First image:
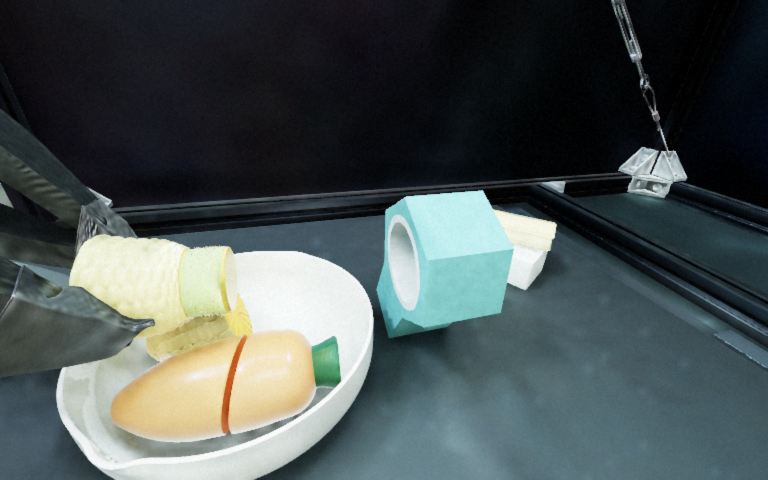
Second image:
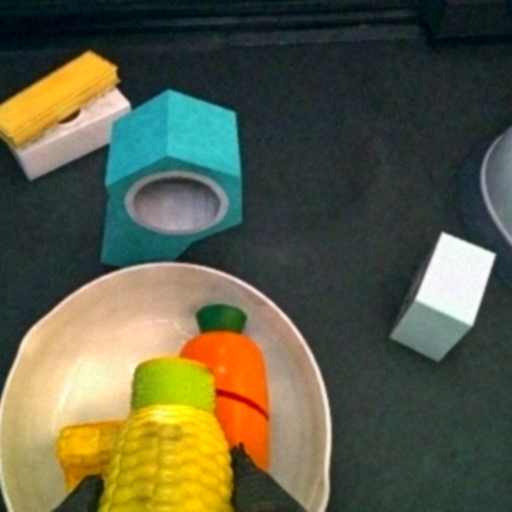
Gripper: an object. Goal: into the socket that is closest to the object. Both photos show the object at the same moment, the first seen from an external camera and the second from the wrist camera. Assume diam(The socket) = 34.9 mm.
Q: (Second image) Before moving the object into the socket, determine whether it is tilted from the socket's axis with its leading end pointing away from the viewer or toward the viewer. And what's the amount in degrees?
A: 2 degrees away

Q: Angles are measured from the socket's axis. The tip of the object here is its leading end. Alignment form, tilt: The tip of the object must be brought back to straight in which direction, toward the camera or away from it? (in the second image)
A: The tip must be brought back 2° toward the camera.

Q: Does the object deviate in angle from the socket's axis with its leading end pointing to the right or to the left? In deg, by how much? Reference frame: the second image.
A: 1 degree right

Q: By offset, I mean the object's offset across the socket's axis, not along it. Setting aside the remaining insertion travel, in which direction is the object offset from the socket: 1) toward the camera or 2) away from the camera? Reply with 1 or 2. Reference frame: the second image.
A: 1

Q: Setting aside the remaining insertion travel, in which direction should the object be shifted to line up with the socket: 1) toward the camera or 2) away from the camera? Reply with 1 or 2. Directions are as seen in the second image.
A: 2

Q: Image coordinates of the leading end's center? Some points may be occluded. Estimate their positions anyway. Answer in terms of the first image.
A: (232, 279)

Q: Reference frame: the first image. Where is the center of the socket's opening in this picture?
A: (401, 262)

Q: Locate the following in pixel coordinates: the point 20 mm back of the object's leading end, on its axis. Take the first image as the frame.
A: (172, 284)

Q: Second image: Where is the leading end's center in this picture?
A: (173, 372)

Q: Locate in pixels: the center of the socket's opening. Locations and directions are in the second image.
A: (176, 205)

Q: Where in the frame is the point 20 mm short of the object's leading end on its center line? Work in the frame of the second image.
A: (171, 440)

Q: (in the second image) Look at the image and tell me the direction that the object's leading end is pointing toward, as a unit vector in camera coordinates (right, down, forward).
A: [0.03, -0.78, 0.63]

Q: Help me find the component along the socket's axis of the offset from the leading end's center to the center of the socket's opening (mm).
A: 68

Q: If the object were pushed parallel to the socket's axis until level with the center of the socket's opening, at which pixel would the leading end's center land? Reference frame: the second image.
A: (175, 201)

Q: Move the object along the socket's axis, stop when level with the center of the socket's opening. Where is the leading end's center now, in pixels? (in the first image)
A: (401, 257)

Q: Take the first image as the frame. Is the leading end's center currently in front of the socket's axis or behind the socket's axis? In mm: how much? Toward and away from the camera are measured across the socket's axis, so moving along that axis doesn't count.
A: 1 mm in front

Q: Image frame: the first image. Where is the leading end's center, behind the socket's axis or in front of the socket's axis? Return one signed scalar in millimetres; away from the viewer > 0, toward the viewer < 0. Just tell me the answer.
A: -1

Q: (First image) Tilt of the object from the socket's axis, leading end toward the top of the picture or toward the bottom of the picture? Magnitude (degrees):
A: 2 degrees down

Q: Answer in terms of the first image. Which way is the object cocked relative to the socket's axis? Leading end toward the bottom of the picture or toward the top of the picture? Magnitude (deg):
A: 2 degrees down
